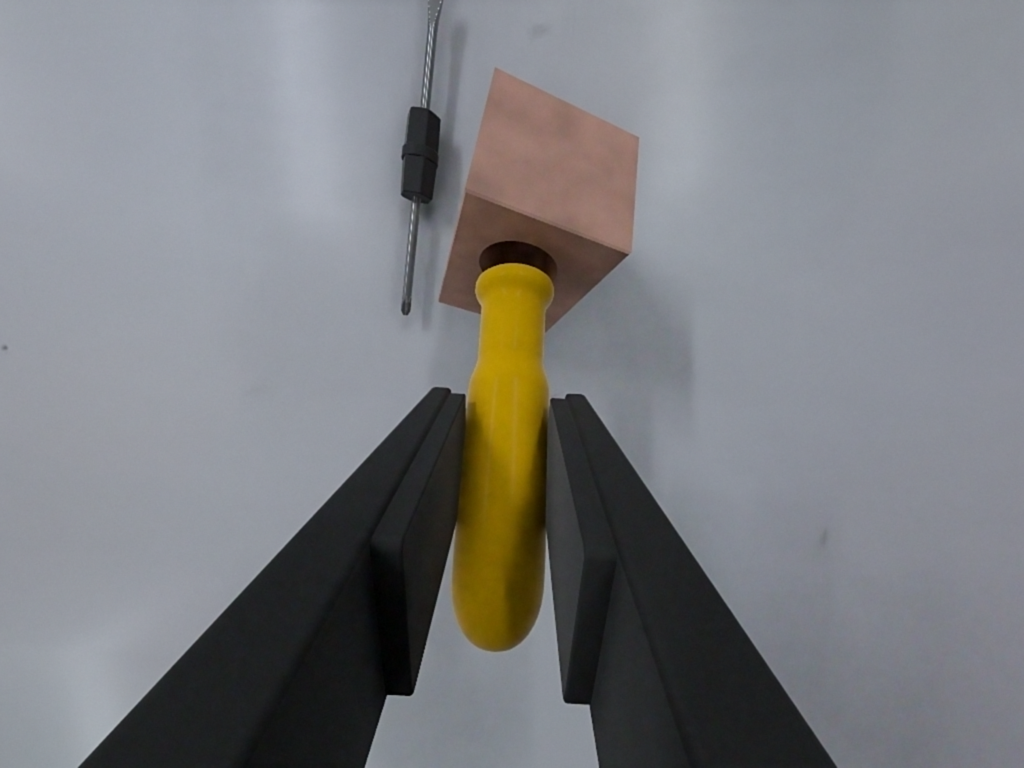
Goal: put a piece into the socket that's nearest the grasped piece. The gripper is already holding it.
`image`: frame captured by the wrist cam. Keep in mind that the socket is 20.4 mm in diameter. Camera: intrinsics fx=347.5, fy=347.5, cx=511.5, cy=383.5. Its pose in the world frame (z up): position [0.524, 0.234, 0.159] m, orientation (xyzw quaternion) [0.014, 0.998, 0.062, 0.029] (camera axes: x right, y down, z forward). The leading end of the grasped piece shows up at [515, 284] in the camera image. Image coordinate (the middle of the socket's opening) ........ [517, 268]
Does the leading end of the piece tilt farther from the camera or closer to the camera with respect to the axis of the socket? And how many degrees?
farther, 1 deg
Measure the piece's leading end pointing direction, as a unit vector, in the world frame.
[-0.06, -0.91, -0.42]
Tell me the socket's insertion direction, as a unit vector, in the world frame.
[-0.16, -0.90, -0.41]
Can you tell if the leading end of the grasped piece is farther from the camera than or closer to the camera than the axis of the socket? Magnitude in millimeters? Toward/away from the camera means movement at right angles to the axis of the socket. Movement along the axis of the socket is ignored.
closer, 1.8 mm
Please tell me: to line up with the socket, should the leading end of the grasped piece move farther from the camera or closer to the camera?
farther
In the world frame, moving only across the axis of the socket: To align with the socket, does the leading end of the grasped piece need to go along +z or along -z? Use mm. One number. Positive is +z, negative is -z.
-1.6
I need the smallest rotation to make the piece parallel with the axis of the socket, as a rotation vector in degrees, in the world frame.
[0, 2, -5]
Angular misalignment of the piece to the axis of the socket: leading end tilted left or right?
left
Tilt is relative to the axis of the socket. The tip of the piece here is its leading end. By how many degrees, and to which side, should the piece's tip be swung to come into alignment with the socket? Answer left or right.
6 degrees, right
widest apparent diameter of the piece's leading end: 77 px
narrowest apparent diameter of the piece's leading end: 44 px
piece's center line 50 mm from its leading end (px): [502, 495]
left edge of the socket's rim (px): [479, 261]
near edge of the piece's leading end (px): [519, 260]
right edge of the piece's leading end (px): [553, 288]
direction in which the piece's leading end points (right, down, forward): [0.05, -0.95, 0.30]
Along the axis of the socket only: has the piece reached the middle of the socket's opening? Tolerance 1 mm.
no
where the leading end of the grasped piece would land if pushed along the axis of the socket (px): [518, 264]
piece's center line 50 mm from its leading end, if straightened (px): [478, 493]
